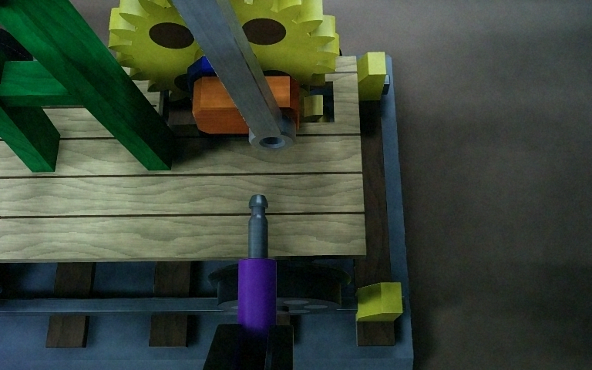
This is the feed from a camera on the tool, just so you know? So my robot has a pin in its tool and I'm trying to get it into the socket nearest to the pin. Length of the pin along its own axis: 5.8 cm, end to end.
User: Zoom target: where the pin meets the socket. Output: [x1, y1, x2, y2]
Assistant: [160, 100, 370, 310]
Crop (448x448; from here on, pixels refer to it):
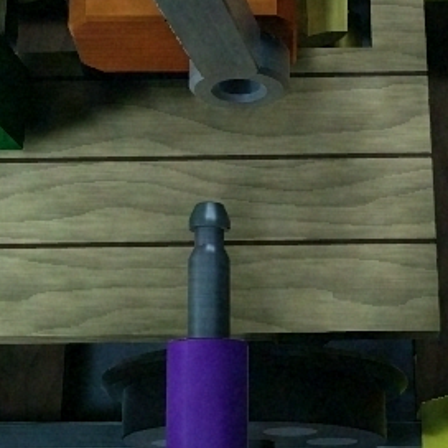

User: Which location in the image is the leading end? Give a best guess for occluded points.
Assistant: (209, 204)

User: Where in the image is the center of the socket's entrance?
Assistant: (239, 90)

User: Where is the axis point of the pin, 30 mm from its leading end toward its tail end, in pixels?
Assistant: (207, 417)

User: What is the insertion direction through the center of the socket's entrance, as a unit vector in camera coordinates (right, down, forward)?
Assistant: [-0.01, -0.94, 0.34]

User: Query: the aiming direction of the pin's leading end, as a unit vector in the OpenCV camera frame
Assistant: [-0.01, -0.97, 0.24]

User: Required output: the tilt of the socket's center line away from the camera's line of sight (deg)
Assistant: 66.1°

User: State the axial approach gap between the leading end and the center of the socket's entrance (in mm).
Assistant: 18.1 mm

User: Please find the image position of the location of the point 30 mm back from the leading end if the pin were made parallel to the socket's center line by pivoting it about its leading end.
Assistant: (206, 415)

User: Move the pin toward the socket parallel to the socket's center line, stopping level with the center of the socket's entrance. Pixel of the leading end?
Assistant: (211, 89)

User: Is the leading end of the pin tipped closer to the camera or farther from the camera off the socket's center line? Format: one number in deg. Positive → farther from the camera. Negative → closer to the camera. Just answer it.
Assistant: -5.7
